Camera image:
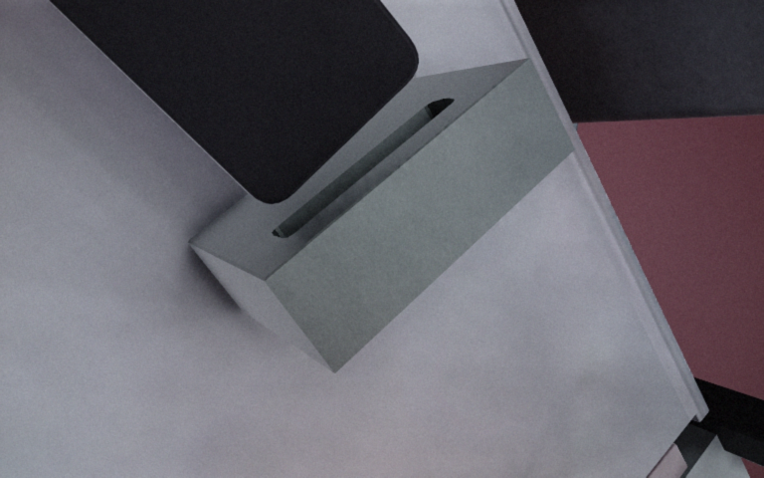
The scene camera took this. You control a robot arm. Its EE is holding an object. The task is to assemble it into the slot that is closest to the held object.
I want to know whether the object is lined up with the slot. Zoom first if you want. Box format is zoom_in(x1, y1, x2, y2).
zoom_in(170, 0, 580, 410)
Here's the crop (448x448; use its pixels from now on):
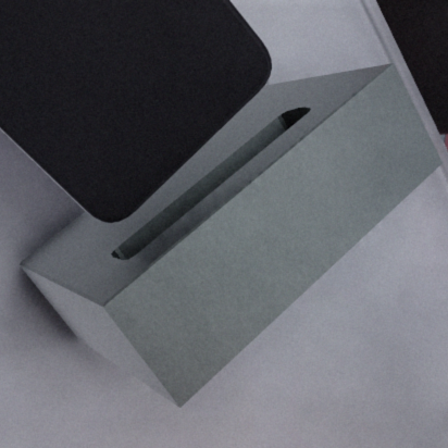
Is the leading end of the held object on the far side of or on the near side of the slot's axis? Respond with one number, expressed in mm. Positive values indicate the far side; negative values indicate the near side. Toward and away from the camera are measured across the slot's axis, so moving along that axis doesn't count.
0.0
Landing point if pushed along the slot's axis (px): [214, 178]
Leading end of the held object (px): [195, 150]
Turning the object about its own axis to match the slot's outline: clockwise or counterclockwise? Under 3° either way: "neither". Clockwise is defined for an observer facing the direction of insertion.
Counterclockwise
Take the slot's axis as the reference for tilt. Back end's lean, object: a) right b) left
b
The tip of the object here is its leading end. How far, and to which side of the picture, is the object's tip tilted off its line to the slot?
10° to the right
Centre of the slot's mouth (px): [214, 178]
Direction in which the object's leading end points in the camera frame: [0.64, 0.65, 0.41]
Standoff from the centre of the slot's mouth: 11.0 mm
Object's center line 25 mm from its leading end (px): [140, 89]
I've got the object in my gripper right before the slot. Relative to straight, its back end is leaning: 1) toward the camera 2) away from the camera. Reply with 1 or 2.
1
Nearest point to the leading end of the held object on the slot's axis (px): [195, 150]
